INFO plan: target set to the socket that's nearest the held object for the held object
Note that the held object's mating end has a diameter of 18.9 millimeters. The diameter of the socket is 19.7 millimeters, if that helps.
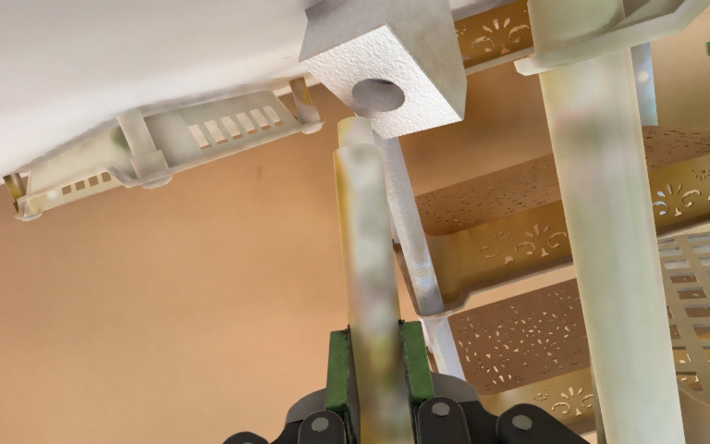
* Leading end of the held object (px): (354, 123)
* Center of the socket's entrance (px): (378, 96)
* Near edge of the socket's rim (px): (382, 78)
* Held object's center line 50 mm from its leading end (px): (367, 249)
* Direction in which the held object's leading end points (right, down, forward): [-0.10, -0.98, 0.17]
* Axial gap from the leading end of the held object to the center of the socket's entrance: 5 mm
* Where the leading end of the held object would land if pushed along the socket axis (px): (356, 113)

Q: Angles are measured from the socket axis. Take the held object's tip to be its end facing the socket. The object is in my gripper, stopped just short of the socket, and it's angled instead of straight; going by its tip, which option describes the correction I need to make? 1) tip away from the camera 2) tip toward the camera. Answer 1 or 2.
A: 1

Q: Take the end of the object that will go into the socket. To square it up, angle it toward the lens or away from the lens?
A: Away from the lens

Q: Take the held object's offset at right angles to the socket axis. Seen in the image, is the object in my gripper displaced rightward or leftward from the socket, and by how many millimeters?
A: Leftward, 7 mm

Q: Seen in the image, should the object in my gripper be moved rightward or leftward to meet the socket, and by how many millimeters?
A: Rightward, 7 mm

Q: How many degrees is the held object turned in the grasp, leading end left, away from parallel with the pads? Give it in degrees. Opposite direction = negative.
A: 0

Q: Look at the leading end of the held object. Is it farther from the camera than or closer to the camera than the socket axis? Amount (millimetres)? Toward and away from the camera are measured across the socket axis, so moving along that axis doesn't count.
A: Farther, 14 mm

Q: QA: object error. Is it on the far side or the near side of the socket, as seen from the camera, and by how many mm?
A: Far side, 14 mm
